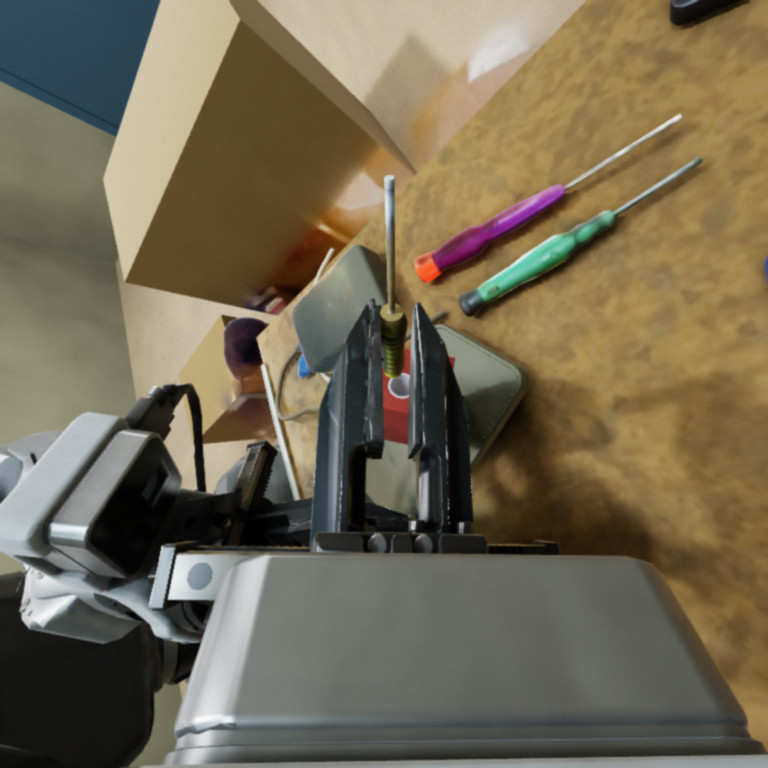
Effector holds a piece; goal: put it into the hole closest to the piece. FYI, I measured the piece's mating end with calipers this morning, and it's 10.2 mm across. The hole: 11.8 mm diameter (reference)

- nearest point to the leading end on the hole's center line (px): (403, 368)
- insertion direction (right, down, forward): [0.02, 0.47, 0.88]
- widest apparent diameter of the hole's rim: 25 px
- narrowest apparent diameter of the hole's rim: 22 px
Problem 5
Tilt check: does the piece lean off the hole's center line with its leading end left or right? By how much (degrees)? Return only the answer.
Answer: right, 1 degree
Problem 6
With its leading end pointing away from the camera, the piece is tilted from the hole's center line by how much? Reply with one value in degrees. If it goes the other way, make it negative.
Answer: 0
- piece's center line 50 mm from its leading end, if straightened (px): (394, 291)
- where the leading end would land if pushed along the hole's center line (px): (393, 387)
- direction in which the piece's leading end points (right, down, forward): [0.04, 0.46, 0.89]
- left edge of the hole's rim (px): (390, 385)
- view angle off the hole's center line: 28 degrees
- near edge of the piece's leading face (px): (393, 378)
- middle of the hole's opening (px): (402, 385)
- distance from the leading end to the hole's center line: 5 mm
